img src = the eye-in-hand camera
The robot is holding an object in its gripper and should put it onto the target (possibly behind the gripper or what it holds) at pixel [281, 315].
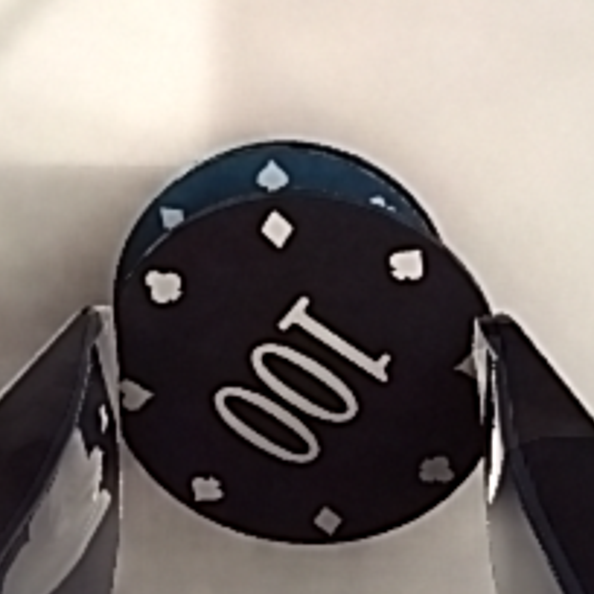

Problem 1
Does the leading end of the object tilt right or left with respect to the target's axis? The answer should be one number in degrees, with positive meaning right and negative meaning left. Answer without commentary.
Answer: -1
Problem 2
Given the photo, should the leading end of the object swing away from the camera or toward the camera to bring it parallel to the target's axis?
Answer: Away
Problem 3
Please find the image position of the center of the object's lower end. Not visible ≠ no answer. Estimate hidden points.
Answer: (304, 371)
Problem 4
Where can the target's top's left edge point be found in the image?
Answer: (113, 274)
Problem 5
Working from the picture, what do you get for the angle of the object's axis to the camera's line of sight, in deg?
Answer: 26
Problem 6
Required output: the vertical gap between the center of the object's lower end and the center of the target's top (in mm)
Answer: 17.2
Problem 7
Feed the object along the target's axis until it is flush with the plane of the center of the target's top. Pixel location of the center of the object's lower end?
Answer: (312, 321)
